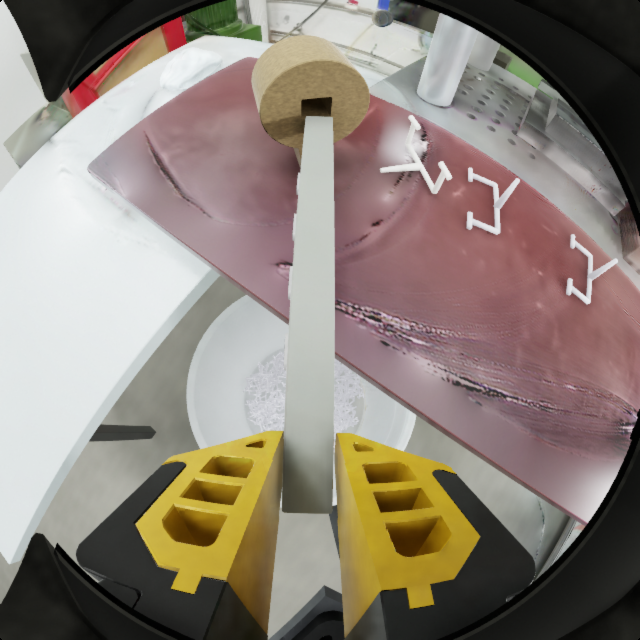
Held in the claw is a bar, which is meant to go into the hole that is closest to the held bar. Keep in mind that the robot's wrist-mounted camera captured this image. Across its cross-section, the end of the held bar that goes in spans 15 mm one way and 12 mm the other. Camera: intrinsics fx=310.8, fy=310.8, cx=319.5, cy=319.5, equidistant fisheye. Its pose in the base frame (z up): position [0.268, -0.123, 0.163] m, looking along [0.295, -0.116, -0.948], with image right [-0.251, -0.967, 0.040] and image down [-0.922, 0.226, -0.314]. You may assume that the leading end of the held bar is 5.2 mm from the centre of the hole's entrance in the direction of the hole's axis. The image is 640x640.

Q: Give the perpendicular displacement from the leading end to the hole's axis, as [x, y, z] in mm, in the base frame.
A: [0.0, 0.4, 8.3]
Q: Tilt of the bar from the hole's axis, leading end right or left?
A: right
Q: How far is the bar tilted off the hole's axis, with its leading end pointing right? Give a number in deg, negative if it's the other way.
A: 13
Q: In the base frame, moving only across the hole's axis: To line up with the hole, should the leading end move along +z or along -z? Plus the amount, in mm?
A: +z, 8.3 mm
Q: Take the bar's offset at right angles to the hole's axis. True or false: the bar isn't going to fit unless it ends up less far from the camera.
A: True
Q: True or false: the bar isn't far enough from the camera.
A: False
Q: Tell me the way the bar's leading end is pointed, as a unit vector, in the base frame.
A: [0.96, -0.27, -0.06]
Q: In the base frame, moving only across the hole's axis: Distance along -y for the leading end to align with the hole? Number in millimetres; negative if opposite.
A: -0.4
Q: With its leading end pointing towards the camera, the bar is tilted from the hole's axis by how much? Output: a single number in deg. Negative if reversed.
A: -9
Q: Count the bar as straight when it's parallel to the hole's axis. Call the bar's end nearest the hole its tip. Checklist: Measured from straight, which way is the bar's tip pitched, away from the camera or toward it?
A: The tip is pitched 9° away from the camera.
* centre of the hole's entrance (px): (316,108)
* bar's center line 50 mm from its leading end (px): (316,181)
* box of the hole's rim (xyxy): [301, 96, 332, 119]
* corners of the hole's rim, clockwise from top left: (301,99), (332,96), (330,116), (301,119)
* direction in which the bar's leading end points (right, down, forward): [0.02, -0.93, 0.37]
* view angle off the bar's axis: 32°
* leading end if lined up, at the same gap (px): (318,113)
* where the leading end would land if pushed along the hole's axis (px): (316,119)
